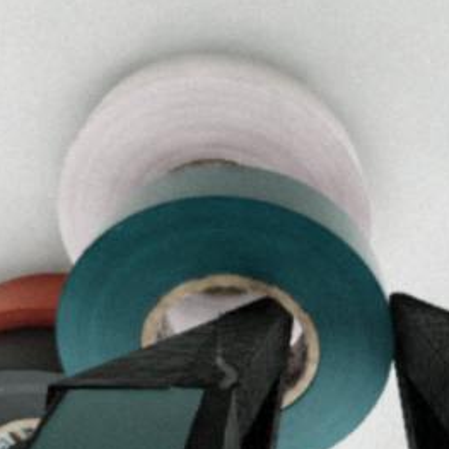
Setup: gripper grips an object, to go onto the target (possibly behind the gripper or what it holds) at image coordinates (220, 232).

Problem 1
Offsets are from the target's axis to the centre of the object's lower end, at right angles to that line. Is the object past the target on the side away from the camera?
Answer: Yes

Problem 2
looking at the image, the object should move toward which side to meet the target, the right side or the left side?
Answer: the left side

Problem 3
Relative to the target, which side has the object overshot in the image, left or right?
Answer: Right

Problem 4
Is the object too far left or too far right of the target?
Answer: right

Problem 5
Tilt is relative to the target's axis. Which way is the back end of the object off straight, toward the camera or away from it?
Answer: Toward the camera, by 2°.

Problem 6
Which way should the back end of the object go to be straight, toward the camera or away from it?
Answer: Away from the camera, by 2°.

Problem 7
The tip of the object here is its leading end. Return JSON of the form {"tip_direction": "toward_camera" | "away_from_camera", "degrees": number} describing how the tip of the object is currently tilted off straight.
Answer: {"tip_direction": "away_from_camera", "degrees": 2}
